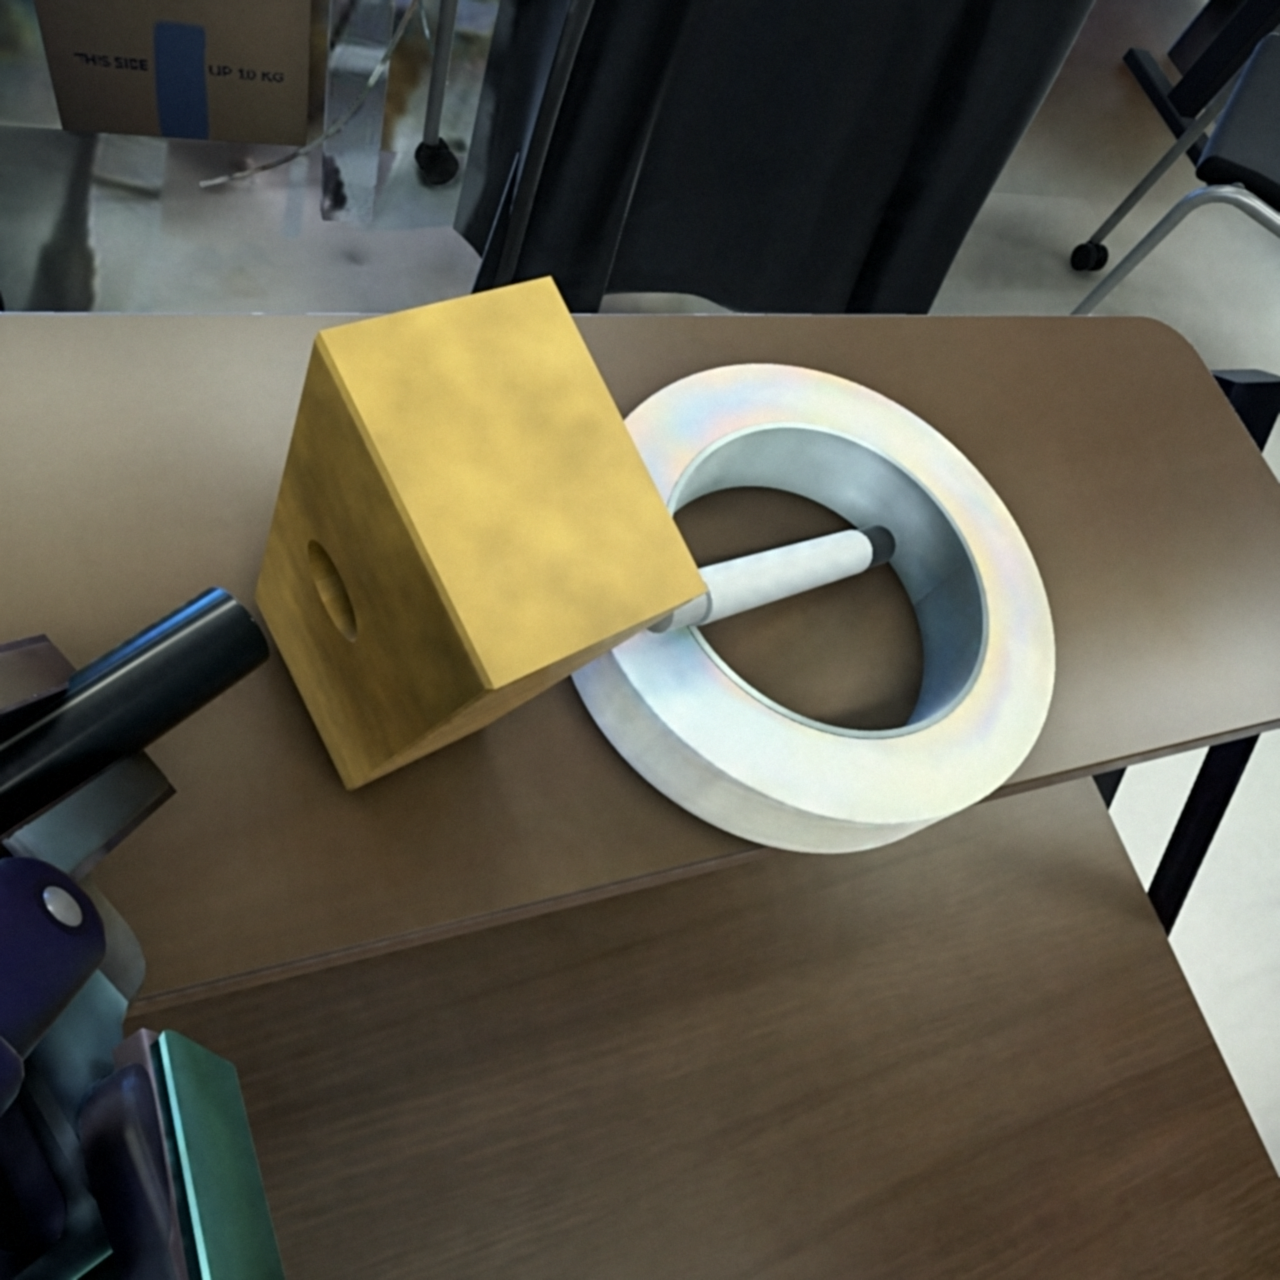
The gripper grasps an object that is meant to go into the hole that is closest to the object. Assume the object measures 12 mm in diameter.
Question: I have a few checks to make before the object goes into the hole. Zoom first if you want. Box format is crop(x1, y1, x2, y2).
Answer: crop(0, 460, 640, 1100)
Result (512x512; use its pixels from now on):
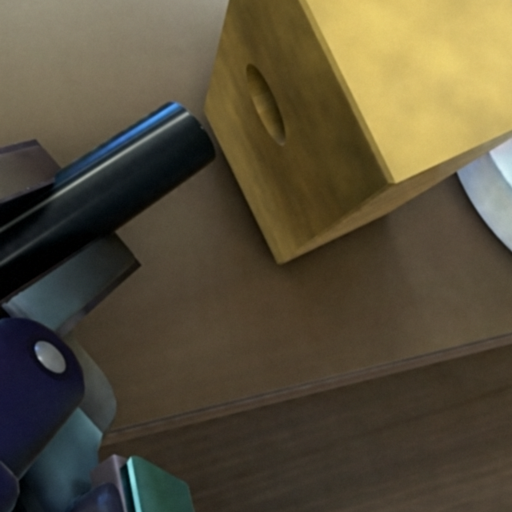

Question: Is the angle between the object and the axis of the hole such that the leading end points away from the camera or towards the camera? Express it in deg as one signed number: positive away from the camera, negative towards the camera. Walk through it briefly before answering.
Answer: If it were straight, the object would be seen about 82° from end-on
It's seen about 72° from end-on
Its back end leans 82 - 72 = 10° towards the camera, so its leading end points away from the camera
=> 10

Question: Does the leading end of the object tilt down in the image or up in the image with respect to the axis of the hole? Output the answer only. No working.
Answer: Up

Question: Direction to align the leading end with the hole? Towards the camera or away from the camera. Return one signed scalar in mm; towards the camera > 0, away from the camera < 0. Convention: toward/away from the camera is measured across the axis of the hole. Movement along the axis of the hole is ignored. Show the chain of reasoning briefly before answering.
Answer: Leading end at [191, 131], hole at [265, 104]
Gap along the axis ≈ 13.2 mm
Pushed straight in, it lands at [268, 102]
Its miss has a component of 3.3 px towards the camera
Scale that way ≈ 1.41 px/mm
Offset = 3.3 / 1.41 = 2.3 mm
=> -2.3

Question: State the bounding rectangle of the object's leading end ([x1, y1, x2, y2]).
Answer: [166, 100, 217, 161]

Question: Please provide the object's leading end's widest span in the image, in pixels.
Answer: 76 px

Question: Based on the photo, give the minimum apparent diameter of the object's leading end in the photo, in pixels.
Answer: 24 px

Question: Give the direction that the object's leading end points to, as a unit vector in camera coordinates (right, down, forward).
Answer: [0.60, -0.56, 0.57]

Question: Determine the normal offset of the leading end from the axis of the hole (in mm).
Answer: 2.3 mm
